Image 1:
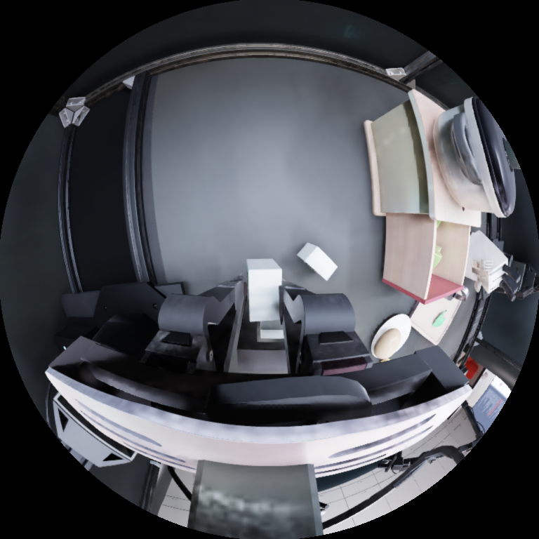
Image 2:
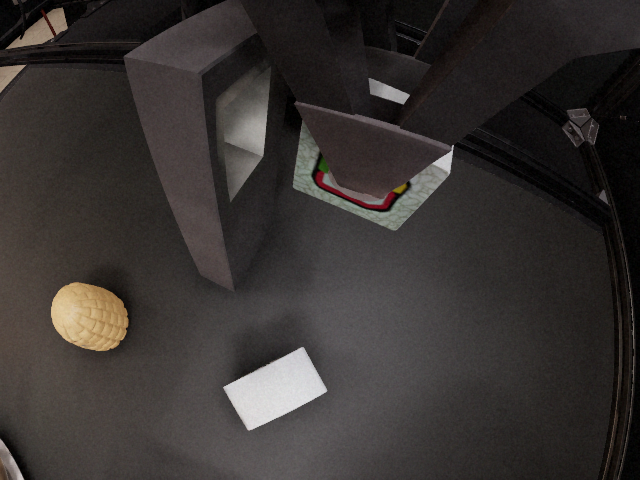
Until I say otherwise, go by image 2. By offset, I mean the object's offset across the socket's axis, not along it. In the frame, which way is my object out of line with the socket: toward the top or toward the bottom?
top
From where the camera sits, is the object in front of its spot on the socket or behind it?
behind
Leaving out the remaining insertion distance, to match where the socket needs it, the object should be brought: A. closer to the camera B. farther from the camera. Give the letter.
A
